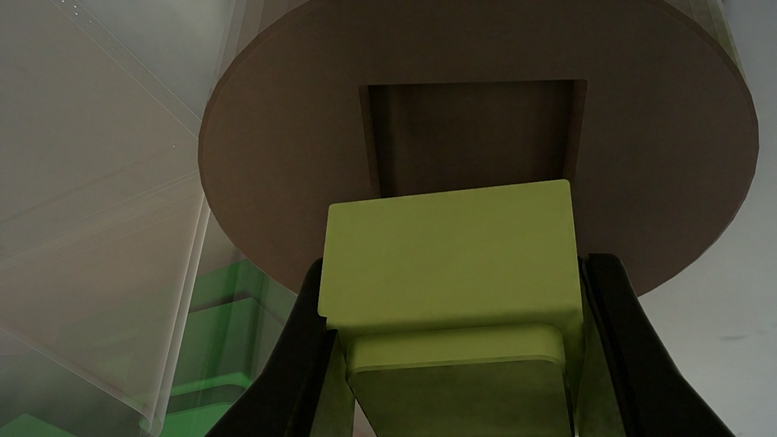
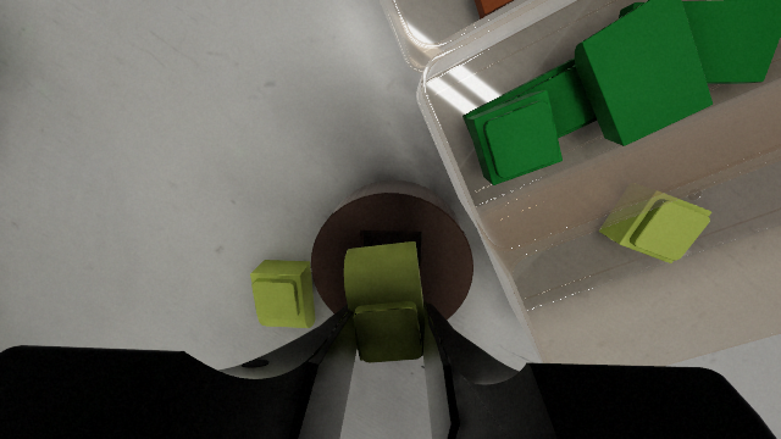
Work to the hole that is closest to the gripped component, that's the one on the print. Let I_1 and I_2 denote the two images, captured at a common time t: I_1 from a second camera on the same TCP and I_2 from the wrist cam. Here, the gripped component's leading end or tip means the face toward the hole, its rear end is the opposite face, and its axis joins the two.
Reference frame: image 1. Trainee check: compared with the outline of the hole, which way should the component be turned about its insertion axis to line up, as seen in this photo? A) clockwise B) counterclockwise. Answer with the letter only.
A

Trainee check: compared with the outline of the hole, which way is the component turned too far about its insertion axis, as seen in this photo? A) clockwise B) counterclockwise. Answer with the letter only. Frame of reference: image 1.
B

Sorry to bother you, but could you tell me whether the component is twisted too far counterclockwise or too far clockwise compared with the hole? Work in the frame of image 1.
Counterclockwise

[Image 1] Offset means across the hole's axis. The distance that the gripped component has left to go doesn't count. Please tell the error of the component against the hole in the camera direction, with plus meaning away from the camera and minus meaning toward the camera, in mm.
+0.7 mm

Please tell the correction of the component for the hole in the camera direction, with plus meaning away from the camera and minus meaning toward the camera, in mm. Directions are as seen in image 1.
-0.7 mm

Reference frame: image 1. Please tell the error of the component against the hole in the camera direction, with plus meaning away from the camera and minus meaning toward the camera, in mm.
+0.7 mm

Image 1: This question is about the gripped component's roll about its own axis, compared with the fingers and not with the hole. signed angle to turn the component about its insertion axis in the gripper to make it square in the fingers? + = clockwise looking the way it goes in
+8°

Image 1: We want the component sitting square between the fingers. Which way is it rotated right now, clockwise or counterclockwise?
Right now it's rotated counterclockwise, by 8°.

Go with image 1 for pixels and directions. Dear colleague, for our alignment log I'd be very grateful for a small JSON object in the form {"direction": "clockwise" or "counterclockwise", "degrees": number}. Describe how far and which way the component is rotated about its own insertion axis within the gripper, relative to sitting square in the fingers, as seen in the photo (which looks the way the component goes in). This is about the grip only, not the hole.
{"direction": "counterclockwise", "degrees": 8}
